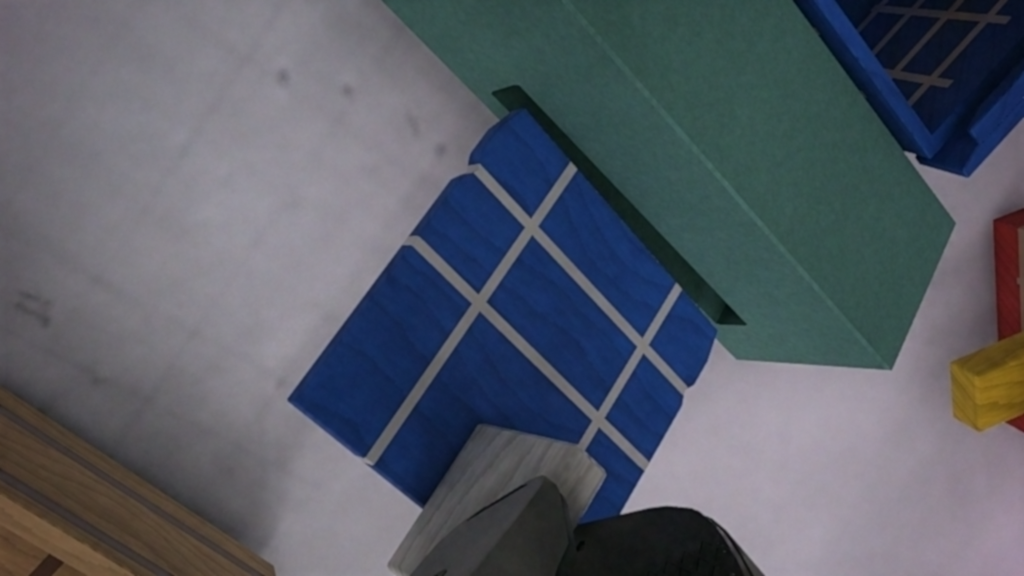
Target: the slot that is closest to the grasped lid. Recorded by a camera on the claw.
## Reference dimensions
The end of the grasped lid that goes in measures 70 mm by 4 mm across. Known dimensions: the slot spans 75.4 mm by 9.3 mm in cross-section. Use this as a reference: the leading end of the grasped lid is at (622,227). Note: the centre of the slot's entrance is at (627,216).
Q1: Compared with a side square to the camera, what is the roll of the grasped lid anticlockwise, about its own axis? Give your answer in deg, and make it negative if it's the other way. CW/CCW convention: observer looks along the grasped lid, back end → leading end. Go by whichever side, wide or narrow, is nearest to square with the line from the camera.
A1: -32
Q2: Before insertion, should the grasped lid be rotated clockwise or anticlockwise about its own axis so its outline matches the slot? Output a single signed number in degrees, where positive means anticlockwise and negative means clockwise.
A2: +1
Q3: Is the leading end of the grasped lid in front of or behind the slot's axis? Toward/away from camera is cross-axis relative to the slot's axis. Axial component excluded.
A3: In front
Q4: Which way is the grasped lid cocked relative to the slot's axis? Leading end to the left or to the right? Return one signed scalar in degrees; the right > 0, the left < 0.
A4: +2
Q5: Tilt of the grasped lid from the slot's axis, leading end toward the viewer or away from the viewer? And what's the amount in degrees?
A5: 1° away
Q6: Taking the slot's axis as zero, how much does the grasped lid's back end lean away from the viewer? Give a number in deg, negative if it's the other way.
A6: -1
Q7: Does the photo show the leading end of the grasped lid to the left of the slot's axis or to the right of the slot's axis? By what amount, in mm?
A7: 0 mm
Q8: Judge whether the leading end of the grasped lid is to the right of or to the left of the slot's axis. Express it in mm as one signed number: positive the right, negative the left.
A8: 0
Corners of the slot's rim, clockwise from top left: (489,92), (517,83), (748,325), (716,324)
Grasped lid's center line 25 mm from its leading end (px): (559,326)
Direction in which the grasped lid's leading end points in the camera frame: [0.53, -0.77, 0.36]
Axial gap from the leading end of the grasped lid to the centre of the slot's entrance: 3 mm
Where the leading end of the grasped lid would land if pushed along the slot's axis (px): (630,213)
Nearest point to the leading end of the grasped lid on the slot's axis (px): (619,229)
